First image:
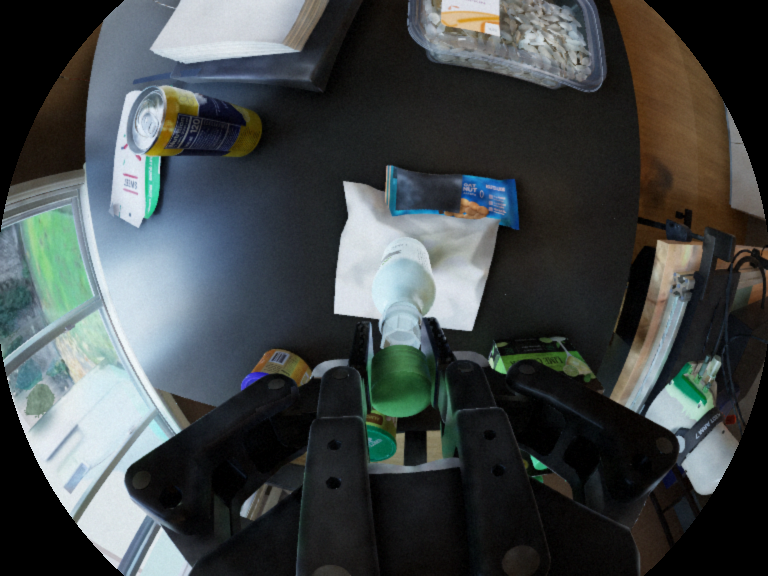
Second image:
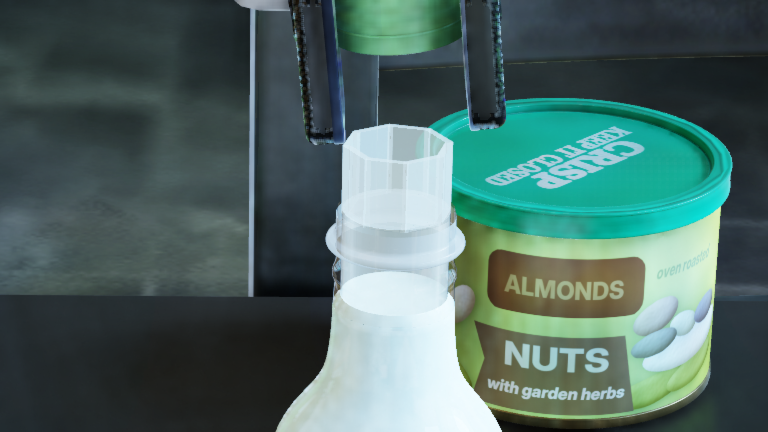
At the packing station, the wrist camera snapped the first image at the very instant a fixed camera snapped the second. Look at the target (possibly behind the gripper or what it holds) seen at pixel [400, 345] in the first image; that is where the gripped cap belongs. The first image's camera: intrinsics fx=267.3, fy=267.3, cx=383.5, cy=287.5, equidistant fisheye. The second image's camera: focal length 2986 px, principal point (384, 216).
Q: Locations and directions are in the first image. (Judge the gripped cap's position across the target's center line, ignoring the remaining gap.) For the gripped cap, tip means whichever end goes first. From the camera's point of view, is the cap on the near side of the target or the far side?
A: The near side.
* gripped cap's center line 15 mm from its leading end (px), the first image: (401, 393)
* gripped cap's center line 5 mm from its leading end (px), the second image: (396, 4)
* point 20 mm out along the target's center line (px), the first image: (398, 370)
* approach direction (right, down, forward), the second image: [-0.02, 0.92, 0.39]
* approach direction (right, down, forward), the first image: [0.09, -0.38, 0.92]
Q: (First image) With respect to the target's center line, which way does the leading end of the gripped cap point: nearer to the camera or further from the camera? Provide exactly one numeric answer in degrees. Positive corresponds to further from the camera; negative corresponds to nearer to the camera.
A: 1
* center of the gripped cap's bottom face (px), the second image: (398, 30)
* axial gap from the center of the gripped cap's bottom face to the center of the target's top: 24 mm
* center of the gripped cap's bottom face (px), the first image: (399, 369)
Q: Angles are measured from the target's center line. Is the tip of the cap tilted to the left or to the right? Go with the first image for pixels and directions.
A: The tip is tilted to the left.
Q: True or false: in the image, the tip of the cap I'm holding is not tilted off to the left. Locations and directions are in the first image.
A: False
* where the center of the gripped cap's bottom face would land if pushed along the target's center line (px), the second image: (395, 151)
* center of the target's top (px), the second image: (398, 143)
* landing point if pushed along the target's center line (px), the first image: (401, 338)
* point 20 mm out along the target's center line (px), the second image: (401, 42)
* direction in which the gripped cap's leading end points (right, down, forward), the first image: [0.00, -0.36, 0.93]
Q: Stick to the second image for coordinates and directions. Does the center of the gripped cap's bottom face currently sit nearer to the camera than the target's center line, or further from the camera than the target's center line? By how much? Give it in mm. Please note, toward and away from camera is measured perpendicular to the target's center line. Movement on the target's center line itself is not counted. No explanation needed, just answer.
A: nearer, 4 mm
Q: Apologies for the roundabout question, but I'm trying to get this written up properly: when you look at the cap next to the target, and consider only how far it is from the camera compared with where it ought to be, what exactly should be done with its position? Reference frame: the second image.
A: Move it farther from the camera
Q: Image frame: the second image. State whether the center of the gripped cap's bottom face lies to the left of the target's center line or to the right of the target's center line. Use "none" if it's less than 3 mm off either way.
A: none
